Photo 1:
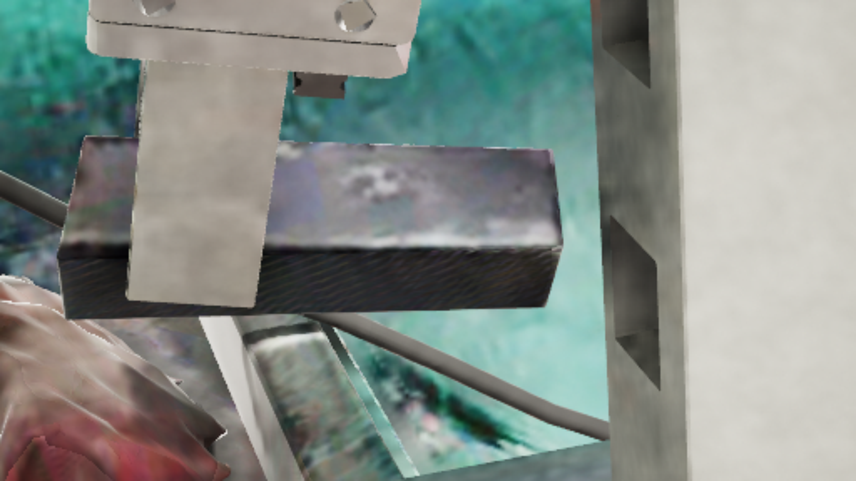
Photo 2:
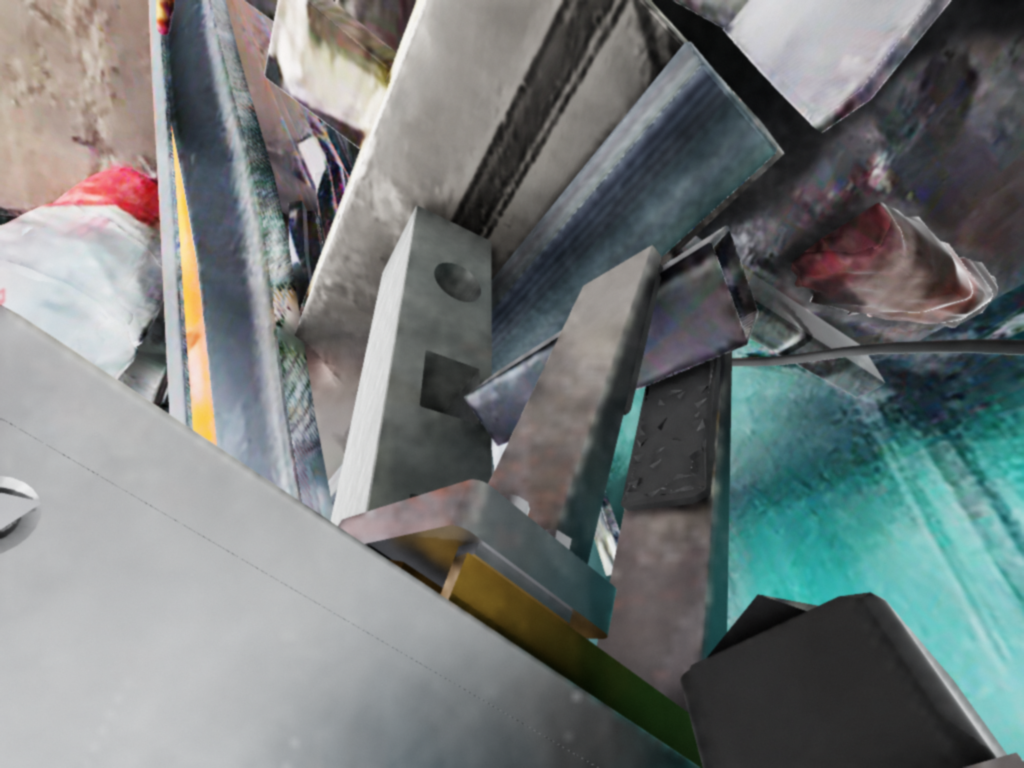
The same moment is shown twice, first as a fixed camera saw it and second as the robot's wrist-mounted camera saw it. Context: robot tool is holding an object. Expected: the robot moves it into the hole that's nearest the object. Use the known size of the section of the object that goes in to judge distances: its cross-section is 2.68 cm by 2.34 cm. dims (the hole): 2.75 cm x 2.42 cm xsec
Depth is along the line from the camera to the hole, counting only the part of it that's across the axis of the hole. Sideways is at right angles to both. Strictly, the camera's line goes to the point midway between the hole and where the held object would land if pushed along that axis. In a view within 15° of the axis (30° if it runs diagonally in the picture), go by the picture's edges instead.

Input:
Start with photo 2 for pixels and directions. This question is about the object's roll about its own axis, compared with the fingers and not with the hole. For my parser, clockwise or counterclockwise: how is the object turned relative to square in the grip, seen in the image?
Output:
clockwise
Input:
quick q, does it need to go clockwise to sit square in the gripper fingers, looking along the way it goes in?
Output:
no
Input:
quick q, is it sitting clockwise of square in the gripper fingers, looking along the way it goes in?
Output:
yes
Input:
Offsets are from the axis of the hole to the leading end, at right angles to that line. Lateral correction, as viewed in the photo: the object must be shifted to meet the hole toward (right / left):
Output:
Left
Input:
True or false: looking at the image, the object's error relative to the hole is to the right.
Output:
True
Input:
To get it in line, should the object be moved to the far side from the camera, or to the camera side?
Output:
To the far side from the camera, 2.6 mm.
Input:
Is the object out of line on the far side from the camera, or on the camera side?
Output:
On the camera side, 2.6 mm.
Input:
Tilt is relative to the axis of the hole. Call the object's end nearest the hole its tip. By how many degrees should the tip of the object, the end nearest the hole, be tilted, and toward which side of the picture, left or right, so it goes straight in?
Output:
14.0° to the right
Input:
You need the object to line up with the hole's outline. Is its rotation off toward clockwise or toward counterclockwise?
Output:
It's off toward clockwise.
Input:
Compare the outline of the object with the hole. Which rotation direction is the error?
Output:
Clockwise
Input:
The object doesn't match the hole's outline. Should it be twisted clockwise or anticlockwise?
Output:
anticlockwise
